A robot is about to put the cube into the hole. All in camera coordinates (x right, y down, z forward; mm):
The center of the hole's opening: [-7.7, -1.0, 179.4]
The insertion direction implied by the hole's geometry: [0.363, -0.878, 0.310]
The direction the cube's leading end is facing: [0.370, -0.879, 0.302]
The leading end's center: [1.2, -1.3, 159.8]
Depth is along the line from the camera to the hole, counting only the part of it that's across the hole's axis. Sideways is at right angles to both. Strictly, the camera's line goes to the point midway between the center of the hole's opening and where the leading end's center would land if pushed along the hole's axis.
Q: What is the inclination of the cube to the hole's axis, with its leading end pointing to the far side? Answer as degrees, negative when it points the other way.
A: -1

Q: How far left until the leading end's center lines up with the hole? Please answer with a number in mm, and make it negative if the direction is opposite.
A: 7.7

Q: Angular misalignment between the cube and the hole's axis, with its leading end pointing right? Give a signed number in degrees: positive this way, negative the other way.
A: 0

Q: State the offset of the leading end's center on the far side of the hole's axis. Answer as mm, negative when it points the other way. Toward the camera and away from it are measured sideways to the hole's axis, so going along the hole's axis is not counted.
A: -19.9
